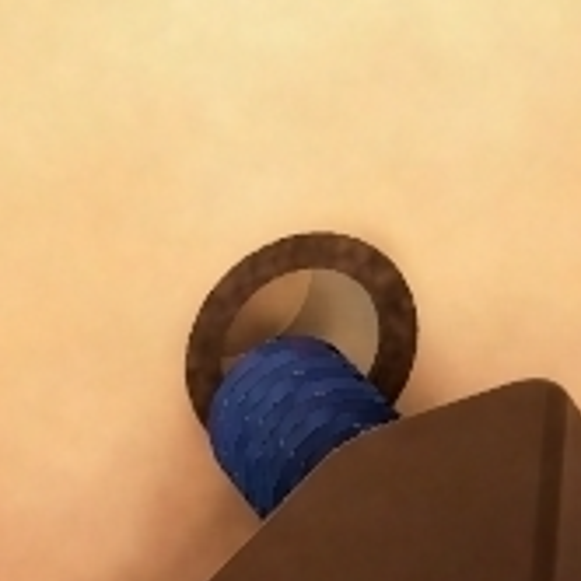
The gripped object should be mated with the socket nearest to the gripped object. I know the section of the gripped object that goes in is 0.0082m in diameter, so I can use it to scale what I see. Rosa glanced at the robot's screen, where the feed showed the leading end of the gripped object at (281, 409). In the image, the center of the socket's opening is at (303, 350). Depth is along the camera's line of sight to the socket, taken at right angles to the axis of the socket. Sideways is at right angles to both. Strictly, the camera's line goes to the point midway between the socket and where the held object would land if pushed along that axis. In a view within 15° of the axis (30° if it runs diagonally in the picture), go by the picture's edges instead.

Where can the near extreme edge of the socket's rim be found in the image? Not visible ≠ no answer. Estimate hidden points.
(251, 295)

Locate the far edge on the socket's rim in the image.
(354, 404)

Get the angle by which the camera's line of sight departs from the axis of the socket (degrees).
32.0 deg

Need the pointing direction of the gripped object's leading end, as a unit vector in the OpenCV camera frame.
[-0.35, -0.29, 0.89]

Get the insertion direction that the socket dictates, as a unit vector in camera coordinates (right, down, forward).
[-0.36, -0.26, 0.90]

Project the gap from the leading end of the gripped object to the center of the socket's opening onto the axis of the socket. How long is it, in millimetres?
2.3 mm

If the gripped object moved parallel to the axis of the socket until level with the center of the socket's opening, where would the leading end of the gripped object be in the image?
(264, 390)

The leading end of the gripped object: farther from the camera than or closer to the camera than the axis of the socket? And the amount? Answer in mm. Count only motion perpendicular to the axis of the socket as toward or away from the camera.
Farther, 0.1 mm

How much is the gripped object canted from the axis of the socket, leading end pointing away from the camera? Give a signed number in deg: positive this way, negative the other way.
-0.7
